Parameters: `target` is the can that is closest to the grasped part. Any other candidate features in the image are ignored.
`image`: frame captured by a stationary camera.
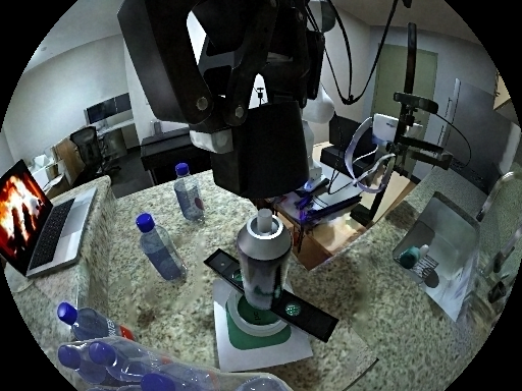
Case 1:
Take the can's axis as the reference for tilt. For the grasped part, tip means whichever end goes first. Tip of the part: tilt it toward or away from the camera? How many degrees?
Away, 9.7°
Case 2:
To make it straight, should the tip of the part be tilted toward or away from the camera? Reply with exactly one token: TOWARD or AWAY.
AWAY
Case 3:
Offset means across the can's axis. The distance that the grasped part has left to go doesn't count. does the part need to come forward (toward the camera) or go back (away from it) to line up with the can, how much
back, 2 mm
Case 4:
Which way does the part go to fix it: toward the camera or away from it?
Away from the camera, 2 mm.
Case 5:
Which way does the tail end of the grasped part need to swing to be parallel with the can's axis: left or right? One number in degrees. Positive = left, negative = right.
-12.5
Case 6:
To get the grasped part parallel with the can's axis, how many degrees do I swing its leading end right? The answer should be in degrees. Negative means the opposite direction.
-12.5
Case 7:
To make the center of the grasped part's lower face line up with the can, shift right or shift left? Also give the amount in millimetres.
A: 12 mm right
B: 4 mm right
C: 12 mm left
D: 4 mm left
D
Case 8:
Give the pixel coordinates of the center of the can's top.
(264, 212)
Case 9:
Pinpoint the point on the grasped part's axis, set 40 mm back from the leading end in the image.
(257, 120)
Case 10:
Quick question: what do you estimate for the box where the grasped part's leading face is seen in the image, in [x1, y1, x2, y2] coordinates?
[233, 166, 310, 199]
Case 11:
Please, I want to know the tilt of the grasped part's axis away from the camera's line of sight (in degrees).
68.2°
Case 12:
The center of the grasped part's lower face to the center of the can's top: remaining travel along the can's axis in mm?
31 mm
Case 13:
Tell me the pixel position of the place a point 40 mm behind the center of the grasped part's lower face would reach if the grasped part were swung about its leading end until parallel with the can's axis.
(272, 120)
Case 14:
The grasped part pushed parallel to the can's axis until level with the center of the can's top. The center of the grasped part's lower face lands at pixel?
(269, 214)
